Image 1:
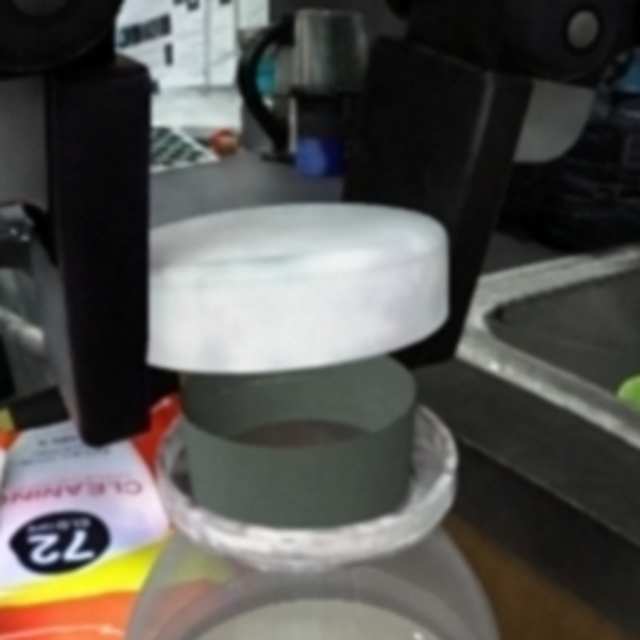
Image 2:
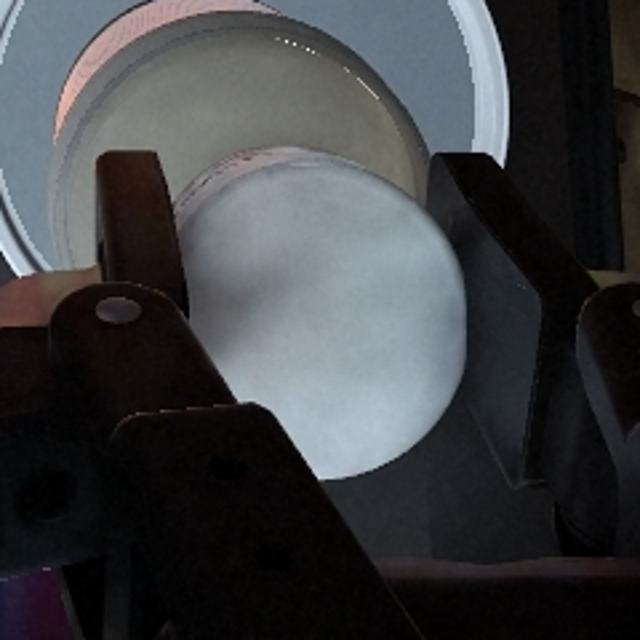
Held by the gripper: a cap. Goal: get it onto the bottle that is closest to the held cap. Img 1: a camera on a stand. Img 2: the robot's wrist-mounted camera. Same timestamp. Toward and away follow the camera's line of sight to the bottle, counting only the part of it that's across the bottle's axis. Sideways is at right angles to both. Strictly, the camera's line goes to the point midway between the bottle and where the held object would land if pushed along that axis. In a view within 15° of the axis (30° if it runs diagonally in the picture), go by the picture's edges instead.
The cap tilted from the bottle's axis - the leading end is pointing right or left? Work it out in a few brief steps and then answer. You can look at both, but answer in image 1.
Leading end at (279, 312)
10 mm back along its center line: (271, 221)
If it were straight, that would be at (275, 222)
The difference has a component of 3.8 px left
At about 9.98 px/mm, that's 3.8 / 9.98 = 0.4 mm
Its tail end leans asin(0.4 / 10) = 2° that way, so its leading end points right
=> right

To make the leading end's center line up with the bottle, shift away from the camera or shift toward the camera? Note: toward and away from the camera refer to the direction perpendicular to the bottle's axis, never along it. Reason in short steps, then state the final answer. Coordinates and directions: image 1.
Image 1: leading end at (279, 312), bottle at (305, 438)
Image 2: leading end at (299, 305), bottle at (291, 290)
Let g be the gap along the axis, d the offset away from image 1's camera, and s the offset to the right in image 1
s ≈ -2.2 mm
In image 1 it looks 13.7 mm out along the axis: 0.86 g + 0.52 d + 0.01 s = 13.7
In image 2 it looks 0.0 mm across the axis (right is positive): 0.83 d + 0.56 s = 0.0
Solving: g = 15.1 mm, d = 1.5 mm
=> toward

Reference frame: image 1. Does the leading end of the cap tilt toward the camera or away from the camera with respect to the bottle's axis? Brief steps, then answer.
Leading end at (279, 312)
10 mm back along its center line: (271, 221)
If it were straight, that would be at (275, 222)
The difference has a component of 1.2 px away from the camera
At about 2.06 px/mm, that's 1.2 / 2.06 = 0.6 mm
Its tail end leans asin(0.6 / 10) = 3° that way, so its leading end points toward the camera
=> toward
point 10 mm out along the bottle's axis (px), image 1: (302, 360)
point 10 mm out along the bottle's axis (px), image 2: (304, 312)
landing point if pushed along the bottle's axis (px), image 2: (280, 272)
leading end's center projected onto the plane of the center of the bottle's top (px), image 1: (286, 433)

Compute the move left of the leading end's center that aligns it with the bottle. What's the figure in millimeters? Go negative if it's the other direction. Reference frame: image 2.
0.0
